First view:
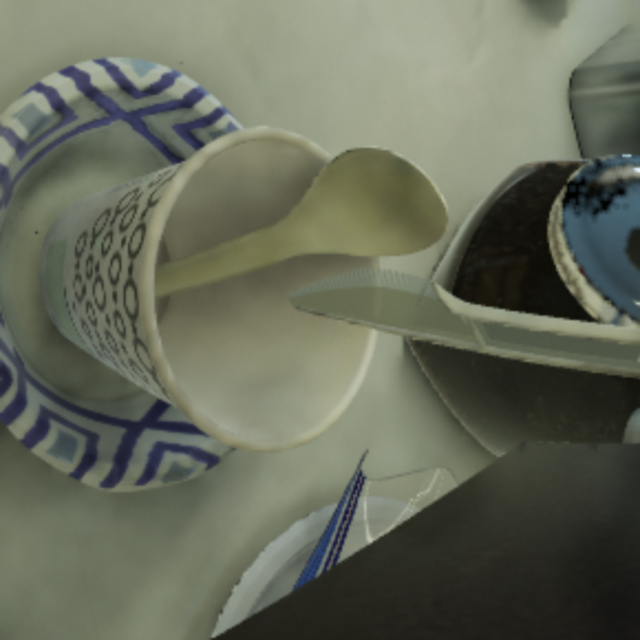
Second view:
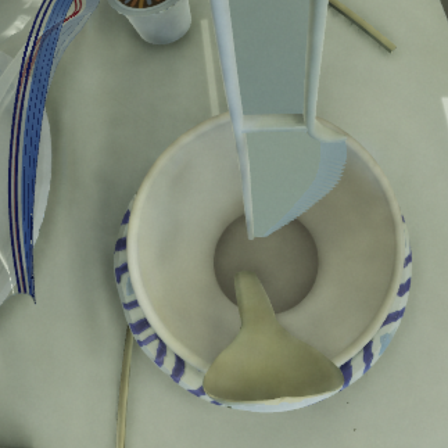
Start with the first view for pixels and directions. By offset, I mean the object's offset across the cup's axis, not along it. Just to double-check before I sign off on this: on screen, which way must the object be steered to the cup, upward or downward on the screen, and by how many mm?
Upward, 1.9 mm
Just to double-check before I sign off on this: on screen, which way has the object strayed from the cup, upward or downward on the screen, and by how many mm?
Downward, 1.9 mm
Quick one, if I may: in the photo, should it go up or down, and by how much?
Up, 1.9 mm
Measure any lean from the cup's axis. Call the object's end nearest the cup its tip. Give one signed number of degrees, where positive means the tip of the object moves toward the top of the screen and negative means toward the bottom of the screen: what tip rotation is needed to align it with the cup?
-5.4
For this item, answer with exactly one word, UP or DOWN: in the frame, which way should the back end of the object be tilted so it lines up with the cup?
UP
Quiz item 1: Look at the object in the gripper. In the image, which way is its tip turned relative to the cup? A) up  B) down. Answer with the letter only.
A
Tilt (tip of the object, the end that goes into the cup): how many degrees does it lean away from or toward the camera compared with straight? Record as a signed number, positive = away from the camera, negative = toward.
5.7°
